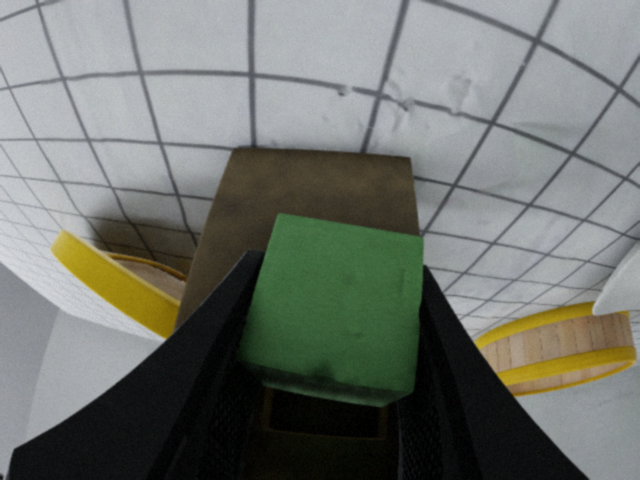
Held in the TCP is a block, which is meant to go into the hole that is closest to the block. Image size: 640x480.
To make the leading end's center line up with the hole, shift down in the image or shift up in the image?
down

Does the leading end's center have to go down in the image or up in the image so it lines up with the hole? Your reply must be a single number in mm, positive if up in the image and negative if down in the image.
-10.3

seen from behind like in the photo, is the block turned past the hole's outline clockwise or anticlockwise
clockwise

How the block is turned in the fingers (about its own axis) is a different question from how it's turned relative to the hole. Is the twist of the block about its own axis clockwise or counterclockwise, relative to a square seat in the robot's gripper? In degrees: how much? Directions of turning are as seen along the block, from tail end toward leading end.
5° clockwise

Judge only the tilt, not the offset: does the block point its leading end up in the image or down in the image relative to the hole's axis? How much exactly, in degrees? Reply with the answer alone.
1° down

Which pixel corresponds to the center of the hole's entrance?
(328, 374)

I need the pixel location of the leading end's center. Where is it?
(333, 339)

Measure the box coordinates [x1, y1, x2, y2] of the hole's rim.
[259, 311, 390, 439]

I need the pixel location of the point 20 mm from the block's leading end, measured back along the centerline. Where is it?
(337, 315)

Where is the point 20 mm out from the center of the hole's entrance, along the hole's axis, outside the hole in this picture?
(330, 361)

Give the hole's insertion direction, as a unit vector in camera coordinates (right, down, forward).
[0.01, 0.54, 0.84]

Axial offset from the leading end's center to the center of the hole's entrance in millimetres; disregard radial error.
Unclear when looking along the axis: about 0 to 4 mm. A look from the side would help.

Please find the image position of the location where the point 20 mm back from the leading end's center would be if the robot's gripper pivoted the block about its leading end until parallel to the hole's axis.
(336, 317)

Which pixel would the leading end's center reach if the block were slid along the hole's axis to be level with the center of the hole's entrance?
(333, 340)

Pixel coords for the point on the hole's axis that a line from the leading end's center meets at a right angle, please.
(328, 374)

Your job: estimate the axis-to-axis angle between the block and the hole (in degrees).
1
